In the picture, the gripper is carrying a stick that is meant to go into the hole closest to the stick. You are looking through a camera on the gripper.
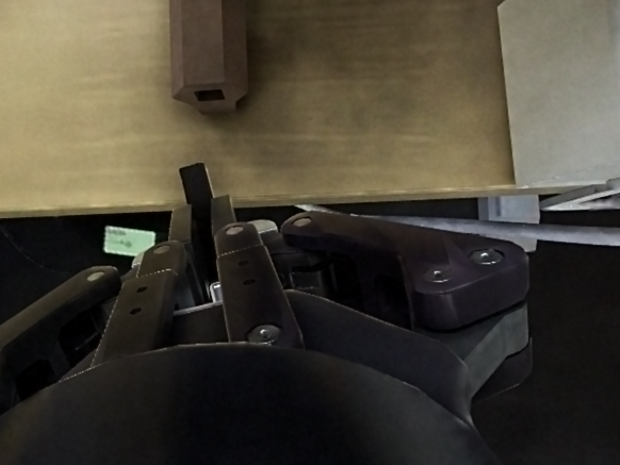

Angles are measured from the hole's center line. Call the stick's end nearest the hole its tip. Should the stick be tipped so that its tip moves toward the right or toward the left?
Its tip should move toward the right.
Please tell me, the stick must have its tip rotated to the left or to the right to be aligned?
To the right.
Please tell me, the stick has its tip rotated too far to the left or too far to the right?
Too far to the left.
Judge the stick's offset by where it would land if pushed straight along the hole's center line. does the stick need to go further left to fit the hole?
no
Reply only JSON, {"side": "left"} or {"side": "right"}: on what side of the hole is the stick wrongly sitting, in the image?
{"side": "left"}
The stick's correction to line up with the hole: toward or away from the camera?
Away
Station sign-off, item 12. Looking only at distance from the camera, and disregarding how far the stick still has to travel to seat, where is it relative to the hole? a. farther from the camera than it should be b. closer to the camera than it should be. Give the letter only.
b
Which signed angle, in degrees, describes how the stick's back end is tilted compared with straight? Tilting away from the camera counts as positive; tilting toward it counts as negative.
-5°
